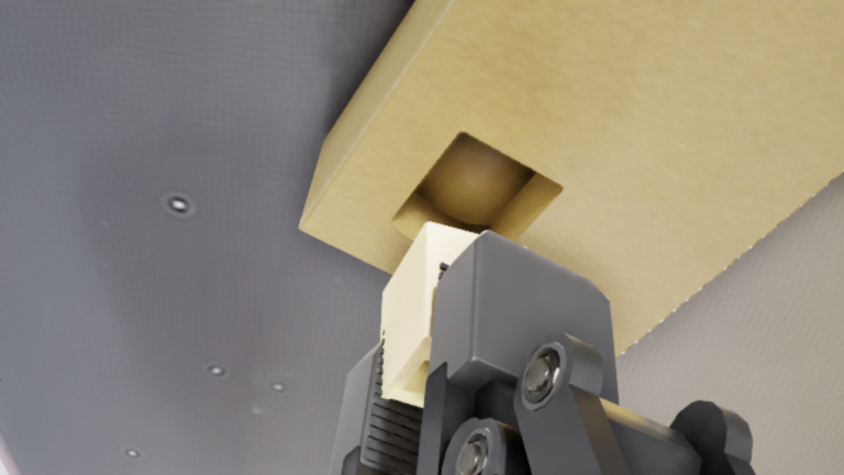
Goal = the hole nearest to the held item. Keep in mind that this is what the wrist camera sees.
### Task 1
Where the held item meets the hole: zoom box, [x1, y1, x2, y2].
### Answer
[260, 70, 610, 420]
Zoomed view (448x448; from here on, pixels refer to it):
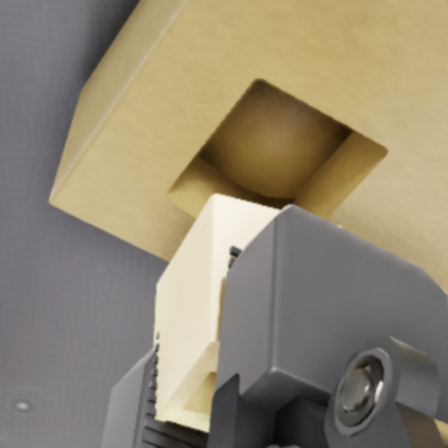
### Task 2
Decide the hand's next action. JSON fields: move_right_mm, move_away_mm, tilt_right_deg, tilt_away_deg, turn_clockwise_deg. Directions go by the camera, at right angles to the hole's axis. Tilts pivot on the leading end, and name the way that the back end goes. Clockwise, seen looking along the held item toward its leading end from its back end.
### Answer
{"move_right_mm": 1.8, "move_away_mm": -4.6, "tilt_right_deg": -5, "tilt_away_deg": -9, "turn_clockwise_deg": 9}
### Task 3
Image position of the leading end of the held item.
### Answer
[245, 259]
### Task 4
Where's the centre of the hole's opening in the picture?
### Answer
[270, 178]
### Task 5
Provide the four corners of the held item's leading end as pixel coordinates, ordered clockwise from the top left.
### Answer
[213, 192], [344, 226], [273, 317], [153, 289]
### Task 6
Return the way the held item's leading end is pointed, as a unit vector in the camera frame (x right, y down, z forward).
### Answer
[0.01, -0.77, 0.63]
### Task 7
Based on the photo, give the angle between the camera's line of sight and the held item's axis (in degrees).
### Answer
53°
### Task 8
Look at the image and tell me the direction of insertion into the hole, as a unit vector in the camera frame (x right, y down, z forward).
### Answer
[0.09, -0.66, 0.74]
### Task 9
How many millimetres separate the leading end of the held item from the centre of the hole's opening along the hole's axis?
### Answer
7.1 mm
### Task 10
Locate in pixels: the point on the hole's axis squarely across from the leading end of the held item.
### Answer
[266, 226]
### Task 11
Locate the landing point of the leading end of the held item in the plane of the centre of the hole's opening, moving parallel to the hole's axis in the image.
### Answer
[249, 211]
